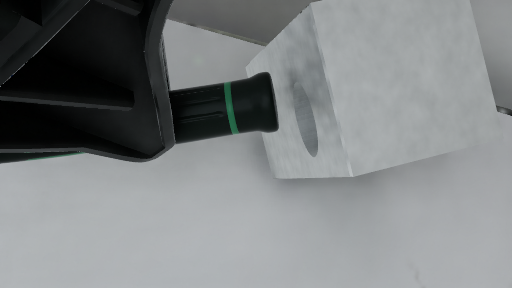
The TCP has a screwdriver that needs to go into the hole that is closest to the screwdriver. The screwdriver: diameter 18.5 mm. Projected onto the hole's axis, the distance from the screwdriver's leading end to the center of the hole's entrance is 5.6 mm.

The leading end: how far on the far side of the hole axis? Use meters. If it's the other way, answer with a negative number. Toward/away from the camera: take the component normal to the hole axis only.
+0.0082
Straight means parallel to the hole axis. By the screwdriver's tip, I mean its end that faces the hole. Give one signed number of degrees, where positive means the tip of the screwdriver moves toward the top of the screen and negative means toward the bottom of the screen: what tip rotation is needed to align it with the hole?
4
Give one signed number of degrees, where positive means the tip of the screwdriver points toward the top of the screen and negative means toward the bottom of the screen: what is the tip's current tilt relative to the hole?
-4
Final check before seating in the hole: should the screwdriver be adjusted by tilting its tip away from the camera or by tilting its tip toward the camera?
It should be adjusted by tilting its tip 13° away from the camera.
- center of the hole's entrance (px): (305, 119)
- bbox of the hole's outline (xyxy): [293, 82, 318, 156]
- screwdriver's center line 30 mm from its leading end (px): (178, 116)
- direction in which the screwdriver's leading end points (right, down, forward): [0.99, -0.15, -0.07]
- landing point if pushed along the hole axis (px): (293, 96)
